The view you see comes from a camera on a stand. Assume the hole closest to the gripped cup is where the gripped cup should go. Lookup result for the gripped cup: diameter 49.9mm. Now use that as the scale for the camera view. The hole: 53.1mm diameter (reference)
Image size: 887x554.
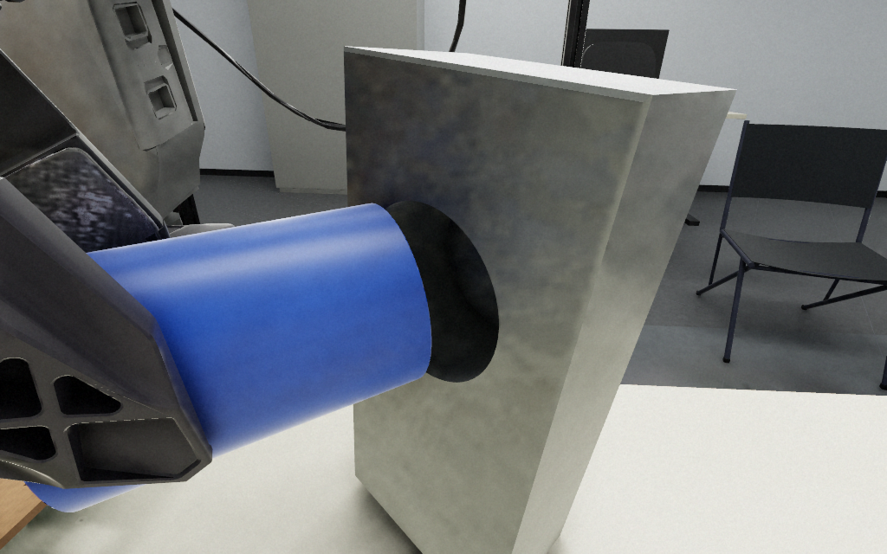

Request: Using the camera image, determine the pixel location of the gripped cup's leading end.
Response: (389, 292)
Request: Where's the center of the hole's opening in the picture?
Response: (423, 295)
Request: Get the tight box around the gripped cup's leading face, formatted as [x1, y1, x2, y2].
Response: [357, 203, 431, 378]
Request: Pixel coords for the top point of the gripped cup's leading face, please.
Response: (363, 207)
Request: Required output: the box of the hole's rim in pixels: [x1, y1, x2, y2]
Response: [366, 200, 498, 382]
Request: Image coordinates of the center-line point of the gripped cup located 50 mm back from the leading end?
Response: (186, 348)
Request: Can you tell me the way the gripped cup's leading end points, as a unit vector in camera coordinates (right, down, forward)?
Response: [0.87, -0.24, 0.44]
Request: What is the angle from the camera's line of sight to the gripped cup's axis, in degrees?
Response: 72°
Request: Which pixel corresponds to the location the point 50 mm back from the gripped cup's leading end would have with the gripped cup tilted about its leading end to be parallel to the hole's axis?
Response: (196, 371)
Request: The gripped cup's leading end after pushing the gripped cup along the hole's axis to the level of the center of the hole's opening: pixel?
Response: (407, 284)
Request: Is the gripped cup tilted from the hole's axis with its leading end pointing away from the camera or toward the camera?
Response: toward
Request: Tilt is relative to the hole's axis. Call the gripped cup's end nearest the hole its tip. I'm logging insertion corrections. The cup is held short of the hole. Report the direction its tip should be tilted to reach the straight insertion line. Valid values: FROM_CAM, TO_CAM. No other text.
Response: FROM_CAM
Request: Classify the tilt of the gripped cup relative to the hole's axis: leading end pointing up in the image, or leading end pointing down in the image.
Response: down
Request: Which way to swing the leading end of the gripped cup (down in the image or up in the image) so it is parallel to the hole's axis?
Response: up
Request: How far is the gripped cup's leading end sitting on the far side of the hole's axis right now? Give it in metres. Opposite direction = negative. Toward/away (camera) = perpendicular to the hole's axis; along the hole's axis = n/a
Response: 0.0052
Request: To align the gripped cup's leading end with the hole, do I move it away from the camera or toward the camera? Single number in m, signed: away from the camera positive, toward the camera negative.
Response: -0.0052
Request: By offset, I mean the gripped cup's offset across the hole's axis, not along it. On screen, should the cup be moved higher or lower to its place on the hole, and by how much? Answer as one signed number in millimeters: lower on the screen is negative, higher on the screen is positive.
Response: -4.5 mm
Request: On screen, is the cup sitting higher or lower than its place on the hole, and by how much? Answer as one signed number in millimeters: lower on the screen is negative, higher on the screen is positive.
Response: +4.5 mm
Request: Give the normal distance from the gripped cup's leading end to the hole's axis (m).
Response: 0.0068 m
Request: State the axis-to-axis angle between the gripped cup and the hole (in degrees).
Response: 15°
